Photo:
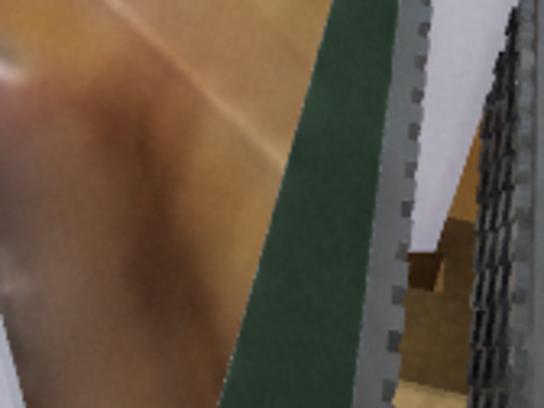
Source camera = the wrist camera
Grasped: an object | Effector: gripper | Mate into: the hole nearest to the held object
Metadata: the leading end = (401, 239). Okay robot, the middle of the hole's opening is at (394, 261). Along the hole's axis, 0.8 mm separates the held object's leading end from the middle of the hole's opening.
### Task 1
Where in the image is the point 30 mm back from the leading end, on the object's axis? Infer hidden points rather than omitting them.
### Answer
(461, 10)

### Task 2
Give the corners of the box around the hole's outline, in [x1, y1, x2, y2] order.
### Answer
[342, 230, 444, 294]

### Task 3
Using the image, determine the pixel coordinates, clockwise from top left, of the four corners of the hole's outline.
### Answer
(347, 230), (444, 252), (442, 294), (342, 270)

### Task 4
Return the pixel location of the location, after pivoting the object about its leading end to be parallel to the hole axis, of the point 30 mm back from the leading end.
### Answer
(466, 12)

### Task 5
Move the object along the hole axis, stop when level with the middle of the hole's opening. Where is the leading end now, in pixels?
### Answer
(399, 245)

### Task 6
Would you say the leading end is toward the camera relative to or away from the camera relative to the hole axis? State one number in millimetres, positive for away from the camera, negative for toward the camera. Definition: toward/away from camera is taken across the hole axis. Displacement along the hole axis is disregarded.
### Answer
2.5

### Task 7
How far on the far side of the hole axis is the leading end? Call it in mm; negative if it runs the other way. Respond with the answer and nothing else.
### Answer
2.5

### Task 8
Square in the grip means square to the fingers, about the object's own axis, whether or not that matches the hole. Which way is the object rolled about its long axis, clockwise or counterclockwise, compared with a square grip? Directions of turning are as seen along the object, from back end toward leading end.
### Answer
counterclockwise

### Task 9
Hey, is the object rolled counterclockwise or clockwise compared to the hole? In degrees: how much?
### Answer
counterclockwise, 13.7°

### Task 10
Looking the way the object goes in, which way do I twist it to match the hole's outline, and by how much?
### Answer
Clockwise, 13.7°

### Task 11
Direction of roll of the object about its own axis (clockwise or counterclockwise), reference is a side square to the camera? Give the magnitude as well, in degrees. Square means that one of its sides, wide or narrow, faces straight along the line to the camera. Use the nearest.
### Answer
counterclockwise, 20.5°
